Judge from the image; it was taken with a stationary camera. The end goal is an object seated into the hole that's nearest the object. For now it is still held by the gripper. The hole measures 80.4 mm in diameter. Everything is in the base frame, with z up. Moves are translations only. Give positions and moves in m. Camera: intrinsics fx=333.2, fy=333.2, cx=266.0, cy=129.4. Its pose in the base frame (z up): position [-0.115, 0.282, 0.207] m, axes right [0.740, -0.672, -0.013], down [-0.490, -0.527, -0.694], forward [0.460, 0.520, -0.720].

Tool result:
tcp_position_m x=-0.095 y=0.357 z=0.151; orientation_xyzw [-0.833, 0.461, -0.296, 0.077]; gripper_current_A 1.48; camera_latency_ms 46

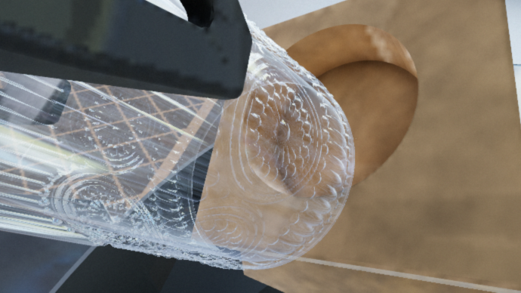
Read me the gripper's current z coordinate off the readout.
0.151 m

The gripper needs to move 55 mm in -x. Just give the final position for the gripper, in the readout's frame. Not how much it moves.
x=-0.150 y=0.357 z=0.151

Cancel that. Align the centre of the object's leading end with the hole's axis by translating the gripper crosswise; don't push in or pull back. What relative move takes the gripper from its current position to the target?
x=0.028 y=0.002 z=0.019
